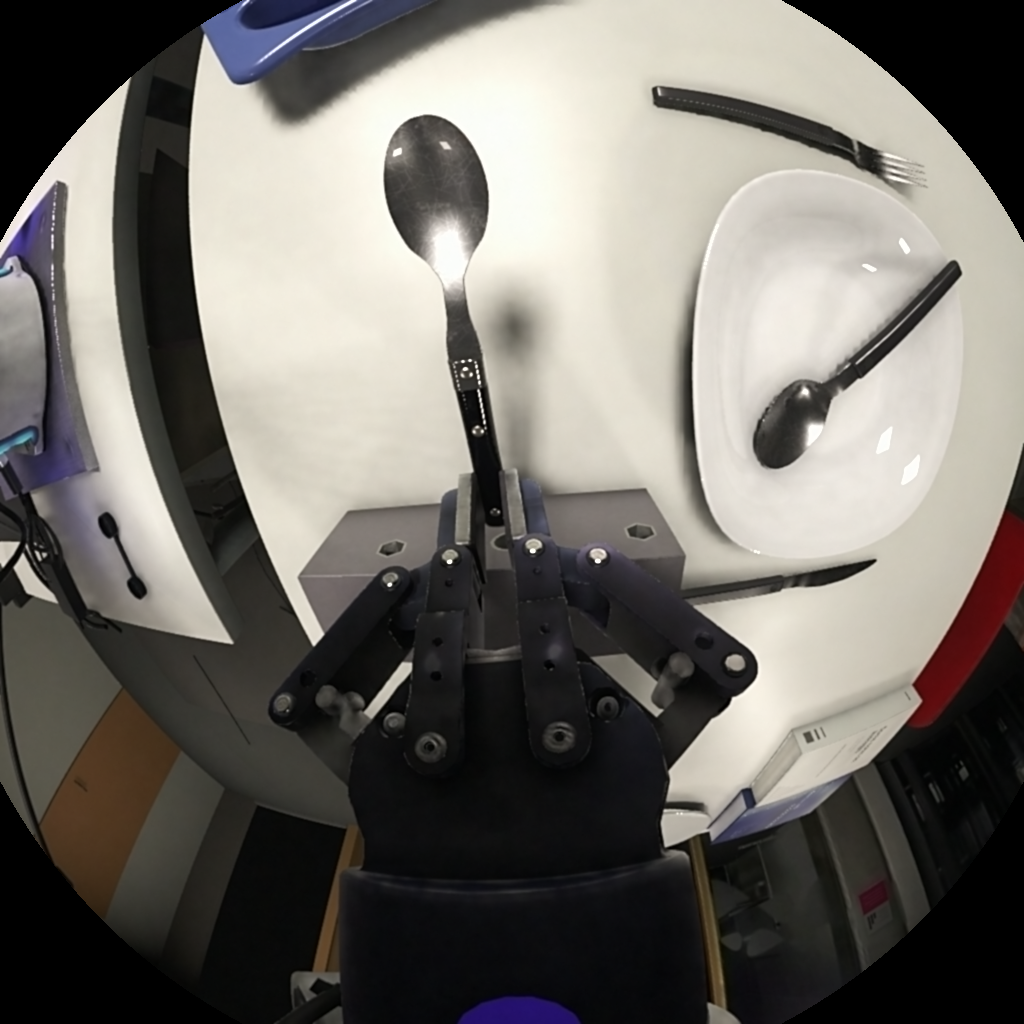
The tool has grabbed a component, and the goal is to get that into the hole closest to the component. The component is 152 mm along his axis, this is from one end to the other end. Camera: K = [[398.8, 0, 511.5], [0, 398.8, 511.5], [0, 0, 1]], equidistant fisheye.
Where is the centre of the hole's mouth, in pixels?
(513, 541)

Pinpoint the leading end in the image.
(499, 524)

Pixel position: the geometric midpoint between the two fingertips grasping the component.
(492, 490)

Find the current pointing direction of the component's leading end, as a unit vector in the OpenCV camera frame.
[0.11, 0.68, 0.72]

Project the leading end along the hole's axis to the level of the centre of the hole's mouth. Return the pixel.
(502, 547)

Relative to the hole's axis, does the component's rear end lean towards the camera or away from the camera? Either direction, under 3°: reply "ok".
Towards

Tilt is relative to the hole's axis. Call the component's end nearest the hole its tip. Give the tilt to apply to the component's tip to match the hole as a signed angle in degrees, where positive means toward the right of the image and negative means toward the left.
-3°

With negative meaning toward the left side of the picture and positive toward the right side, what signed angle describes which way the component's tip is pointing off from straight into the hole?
+3°

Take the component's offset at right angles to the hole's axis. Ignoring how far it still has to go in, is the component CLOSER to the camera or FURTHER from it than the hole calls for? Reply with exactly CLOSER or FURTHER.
CLOSER

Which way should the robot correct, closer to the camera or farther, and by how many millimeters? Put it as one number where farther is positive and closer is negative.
+4.2 mm
